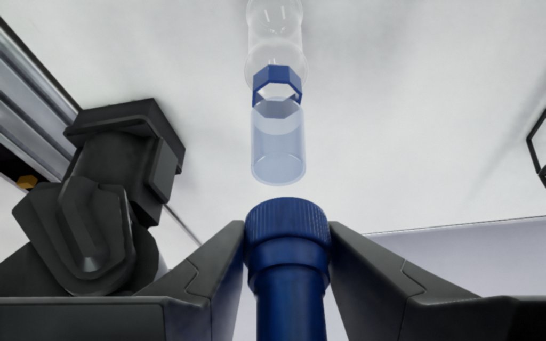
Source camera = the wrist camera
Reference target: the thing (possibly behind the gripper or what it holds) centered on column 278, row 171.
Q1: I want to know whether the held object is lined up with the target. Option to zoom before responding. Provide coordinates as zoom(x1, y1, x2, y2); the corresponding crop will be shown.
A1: zoom(110, 1, 450, 341)
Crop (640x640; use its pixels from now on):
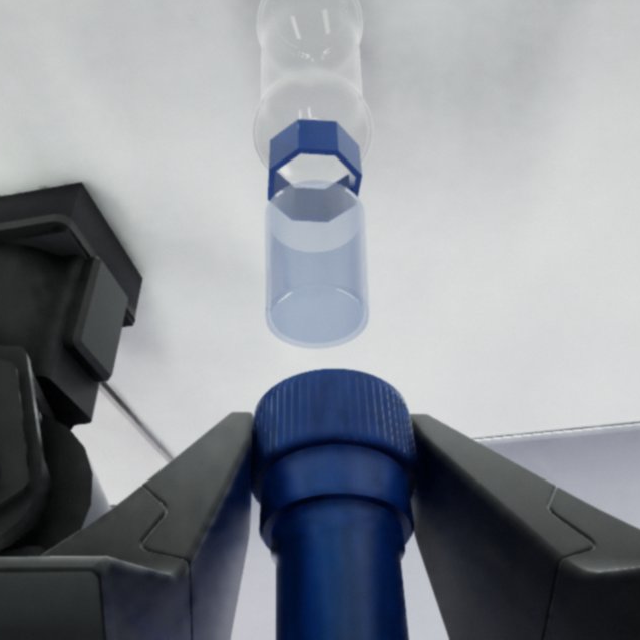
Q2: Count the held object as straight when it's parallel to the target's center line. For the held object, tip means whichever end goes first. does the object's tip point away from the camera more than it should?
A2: yes
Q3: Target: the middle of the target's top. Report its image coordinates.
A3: x=317, y=320
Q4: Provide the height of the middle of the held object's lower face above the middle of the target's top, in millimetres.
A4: 19.7
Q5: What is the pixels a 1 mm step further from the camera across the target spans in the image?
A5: 3.1
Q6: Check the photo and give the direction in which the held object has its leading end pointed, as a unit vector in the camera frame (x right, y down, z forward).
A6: [-0.01, -0.67, 0.74]
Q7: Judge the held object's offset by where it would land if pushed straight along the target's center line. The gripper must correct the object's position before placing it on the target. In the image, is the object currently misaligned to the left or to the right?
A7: To the right
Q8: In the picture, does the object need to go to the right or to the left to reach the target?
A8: It needs to go to the left.
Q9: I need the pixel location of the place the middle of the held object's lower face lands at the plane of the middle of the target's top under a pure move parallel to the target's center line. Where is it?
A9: x=327, y=332
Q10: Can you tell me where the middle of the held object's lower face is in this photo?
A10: x=331, y=421
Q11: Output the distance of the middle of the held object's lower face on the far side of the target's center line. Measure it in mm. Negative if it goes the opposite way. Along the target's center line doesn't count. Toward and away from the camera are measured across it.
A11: 4.0
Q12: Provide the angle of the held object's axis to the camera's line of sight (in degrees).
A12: 51
